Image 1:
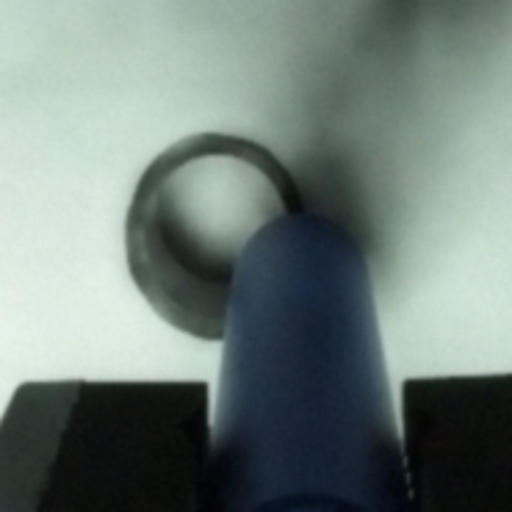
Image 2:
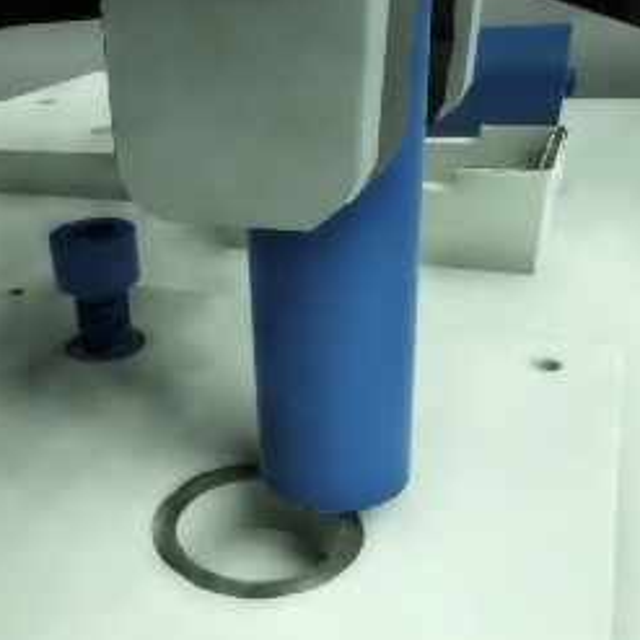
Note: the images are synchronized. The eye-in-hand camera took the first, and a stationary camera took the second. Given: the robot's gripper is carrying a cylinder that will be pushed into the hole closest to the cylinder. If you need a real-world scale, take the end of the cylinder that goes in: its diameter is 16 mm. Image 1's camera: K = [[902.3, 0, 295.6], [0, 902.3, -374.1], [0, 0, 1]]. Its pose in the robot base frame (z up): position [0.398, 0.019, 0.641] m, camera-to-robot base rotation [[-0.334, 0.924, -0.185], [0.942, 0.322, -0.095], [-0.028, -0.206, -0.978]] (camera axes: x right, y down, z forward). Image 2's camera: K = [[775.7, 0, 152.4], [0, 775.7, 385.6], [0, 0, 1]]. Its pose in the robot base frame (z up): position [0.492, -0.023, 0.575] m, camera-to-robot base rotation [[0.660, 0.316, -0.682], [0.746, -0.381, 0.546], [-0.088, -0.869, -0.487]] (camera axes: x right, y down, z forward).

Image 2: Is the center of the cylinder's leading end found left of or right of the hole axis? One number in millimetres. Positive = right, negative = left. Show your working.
Leading end at (333, 472), hole at (257, 523)
Gap along the axis ≈ 1.2 mm
Pushed straight in, it lands at (333, 481)
Its miss has a component of 76.1 px right
Scale that way ≈ 9.43 px/mm
Offset = 76.1 / 9.43 = 8.1 mm
Answer: 8.1
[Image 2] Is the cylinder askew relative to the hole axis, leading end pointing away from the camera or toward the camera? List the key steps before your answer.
Leading end at (333, 472)
20 mm back along its center line: (333, 302)
If it were straight, that would be at (338, 305)
The difference has a component of 3.4 px away from the camera
At about 4.14 px/mm, that's 3.4 / 4.14 = 0.8 mm
Its tail end leans asin(0.8 / 20) = 2° that way, so its leading end points toward the camera
Answer: toward
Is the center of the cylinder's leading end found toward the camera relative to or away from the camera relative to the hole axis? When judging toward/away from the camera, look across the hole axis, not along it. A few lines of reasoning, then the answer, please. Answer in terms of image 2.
Image 2: leading end at (333, 472), hole at (257, 523)
Image 1: leading end at (301, 289), hole at (216, 234)
Let g be the gap along the axis, d the offset away from image 2's camera, and s the offset to the right in image 2
s ≈ 8.1 mm
In image 2 it looks 5.5 mm out along the axis: 0.77 g + 0.64 d - 0.04 s = 5.5
In image 1 it looks 2.6 mm out along the axis: 0.39 g - 0.52 d + 0.76 s = 2.6
Solving: g = 1.2 mm, d = 7.7 mm
Answer: away
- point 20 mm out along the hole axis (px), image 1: (193, 329)
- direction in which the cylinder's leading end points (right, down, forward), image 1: [0.00, 0.24, 0.97]
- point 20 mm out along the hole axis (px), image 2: (252, 353)
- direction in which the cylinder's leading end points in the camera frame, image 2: [0.11, 0.89, 0.45]
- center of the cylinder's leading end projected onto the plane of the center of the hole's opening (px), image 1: (301, 284)
